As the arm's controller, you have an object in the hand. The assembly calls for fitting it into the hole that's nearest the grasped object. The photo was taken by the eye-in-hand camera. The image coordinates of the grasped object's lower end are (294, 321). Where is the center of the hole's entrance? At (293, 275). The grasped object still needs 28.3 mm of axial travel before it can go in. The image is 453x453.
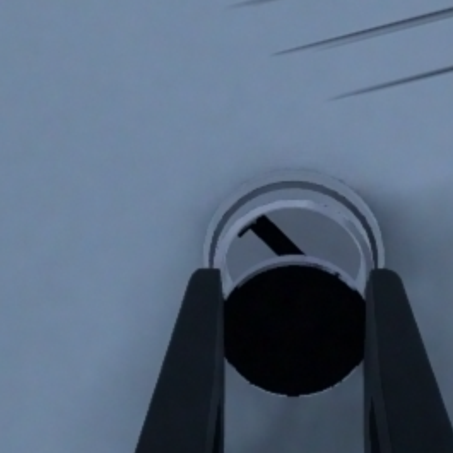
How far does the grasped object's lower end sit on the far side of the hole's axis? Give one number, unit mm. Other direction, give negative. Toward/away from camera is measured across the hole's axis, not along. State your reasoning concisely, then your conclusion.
Leading end at (294, 321), hole at (293, 275)
Gap along the axis ≈ 28.3 mm
Pushed straight in, it lands at (294, 241)
Its miss has a component of 34.0 px to the near side
Scale that way ≈ 5.85 px/mm
Offset = 34.0 / 5.85 = 5.8 mm
So: -5.8
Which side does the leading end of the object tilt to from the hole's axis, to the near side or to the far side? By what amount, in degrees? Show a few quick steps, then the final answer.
Leading end at (294, 321)
10 mm back along its center line: (295, 357)
If it were straight, that would be at (294, 356)
The difference has a component of 0.5 px to the far side
At about 7.09 px/mm, that's 0.5 / 7.09 = 0.1 mm
Its tail end leans asin(0.1 / 10) = 1° that way, so its leading end points to the near side
So: 1 degree to the near side
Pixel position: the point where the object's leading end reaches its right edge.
(369, 321)
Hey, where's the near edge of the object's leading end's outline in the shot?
(295, 252)
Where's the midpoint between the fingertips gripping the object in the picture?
(294, 287)
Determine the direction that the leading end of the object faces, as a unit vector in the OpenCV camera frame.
[0.00, -0.42, 0.91]
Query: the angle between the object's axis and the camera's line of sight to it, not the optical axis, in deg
27
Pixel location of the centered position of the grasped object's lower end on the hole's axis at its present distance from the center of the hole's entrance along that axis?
(292, 359)
